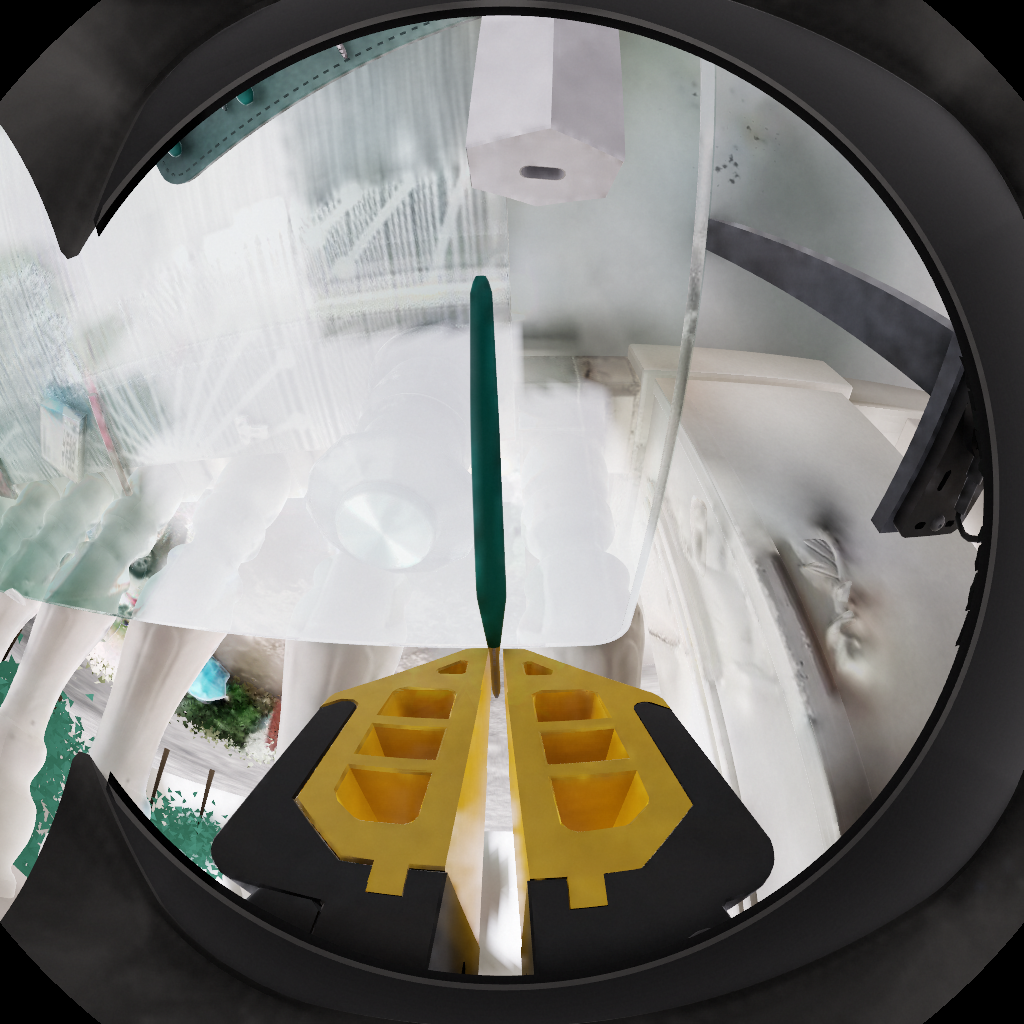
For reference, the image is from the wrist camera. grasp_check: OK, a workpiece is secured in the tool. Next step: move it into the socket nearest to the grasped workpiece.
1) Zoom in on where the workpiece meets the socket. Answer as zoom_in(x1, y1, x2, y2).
zoom_in(280, 130, 590, 440)
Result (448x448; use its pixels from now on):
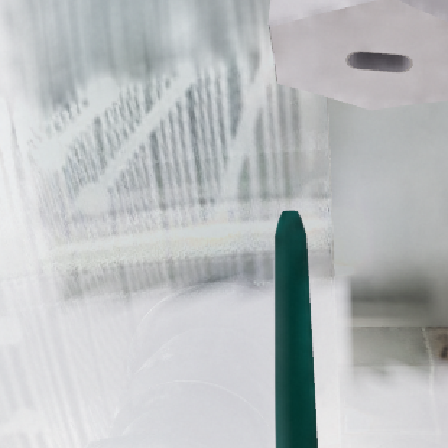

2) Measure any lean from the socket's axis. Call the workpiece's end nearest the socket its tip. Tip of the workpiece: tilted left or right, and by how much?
Left by 4.5°

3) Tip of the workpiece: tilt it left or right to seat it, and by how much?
Right by 4.5°

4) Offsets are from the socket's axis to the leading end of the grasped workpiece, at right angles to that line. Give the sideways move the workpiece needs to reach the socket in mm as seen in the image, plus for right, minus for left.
+9.2 mm

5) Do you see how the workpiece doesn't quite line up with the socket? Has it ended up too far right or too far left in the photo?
It's ended up too far left.

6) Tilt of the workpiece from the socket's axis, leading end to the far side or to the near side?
near side

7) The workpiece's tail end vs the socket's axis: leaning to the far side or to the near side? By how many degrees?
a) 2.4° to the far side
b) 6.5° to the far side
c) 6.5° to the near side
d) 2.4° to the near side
b

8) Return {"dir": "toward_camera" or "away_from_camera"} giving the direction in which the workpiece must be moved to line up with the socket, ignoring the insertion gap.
{"dir": "toward_camera"}

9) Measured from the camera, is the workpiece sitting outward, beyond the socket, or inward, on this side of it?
Outward
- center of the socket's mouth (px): (379, 62)
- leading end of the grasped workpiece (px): (289, 211)
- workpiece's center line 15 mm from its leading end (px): (293, 336)
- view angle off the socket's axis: 59.6°
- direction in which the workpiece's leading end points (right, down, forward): [-0.03, -0.94, -0.33]
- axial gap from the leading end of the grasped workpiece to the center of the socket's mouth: 18.5 mm
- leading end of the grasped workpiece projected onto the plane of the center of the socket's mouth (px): (299, 76)
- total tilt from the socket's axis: 7.9°
